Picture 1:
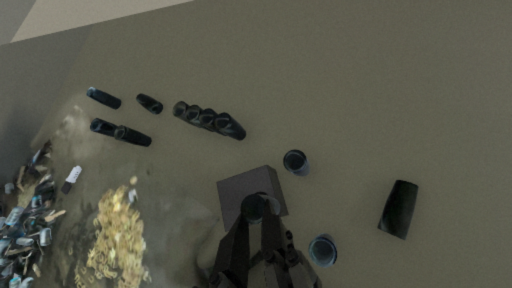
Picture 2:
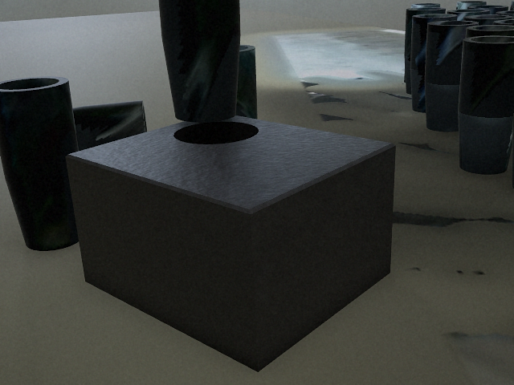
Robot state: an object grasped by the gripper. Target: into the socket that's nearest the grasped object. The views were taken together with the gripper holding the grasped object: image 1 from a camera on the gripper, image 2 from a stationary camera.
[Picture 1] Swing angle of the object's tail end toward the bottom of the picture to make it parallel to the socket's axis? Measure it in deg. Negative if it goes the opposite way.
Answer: -1
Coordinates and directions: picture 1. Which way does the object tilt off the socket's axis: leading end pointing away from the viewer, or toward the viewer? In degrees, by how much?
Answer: 0°
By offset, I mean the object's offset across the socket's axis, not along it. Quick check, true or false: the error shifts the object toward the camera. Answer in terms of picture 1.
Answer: True
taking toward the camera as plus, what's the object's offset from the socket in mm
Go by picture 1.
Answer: +13 mm
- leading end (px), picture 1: [271, 207]
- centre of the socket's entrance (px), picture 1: [260, 203]
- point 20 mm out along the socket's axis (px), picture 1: [253, 203]
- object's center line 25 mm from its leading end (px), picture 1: [264, 207]
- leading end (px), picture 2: [205, 115]
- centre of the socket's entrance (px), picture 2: [216, 132]
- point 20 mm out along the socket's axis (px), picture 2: [211, 63]
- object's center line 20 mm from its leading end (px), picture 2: [202, 49]
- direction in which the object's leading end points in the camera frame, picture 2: [0.02, 0.94, 0.35]
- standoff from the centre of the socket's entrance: 2 mm
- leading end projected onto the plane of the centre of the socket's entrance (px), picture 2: [206, 121]
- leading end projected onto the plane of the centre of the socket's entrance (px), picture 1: [272, 207]
